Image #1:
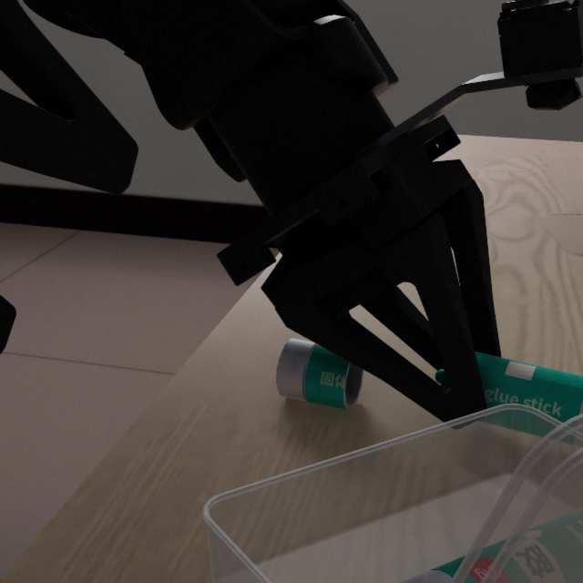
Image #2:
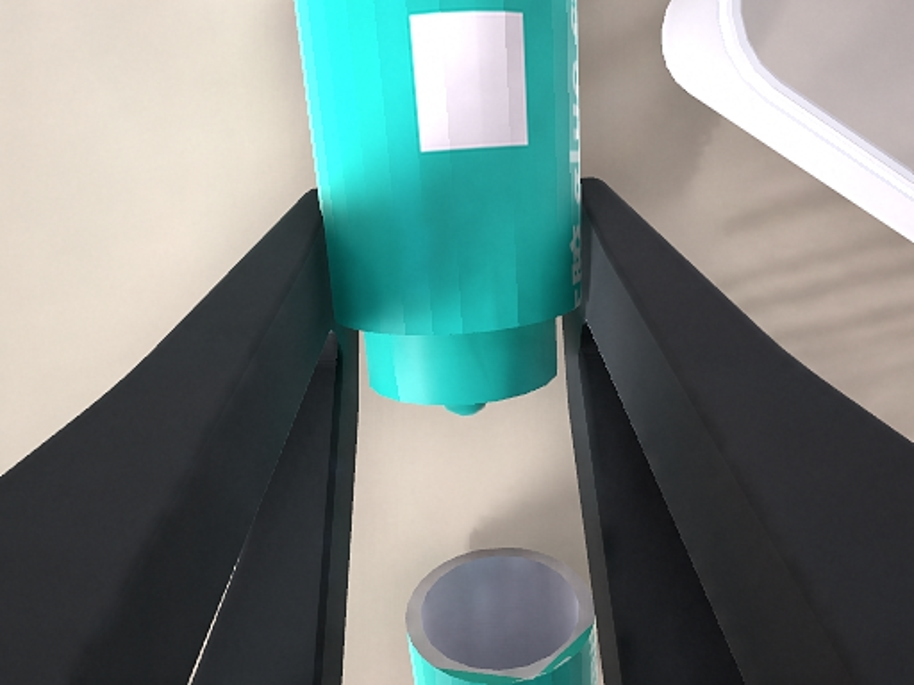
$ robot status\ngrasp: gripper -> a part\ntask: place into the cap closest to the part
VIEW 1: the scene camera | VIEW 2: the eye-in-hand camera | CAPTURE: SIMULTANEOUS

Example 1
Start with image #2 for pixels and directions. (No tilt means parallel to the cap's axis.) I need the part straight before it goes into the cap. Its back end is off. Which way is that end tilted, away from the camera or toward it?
Away from the camera.
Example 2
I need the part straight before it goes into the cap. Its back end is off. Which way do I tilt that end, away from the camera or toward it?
Toward the camera.
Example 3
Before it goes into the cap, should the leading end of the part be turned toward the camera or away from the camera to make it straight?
away
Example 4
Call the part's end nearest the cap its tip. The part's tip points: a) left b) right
a
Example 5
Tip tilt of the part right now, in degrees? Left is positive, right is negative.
+1.7°
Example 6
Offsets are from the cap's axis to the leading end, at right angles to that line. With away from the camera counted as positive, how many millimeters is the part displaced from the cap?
-7 mm
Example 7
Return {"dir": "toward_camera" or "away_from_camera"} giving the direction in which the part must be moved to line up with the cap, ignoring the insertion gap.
{"dir": "away_from_camera"}
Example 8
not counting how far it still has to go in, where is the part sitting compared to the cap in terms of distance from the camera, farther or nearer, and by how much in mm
nearer, 7 mm
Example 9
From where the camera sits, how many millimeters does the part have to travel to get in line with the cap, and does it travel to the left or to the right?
2 mm, to the right
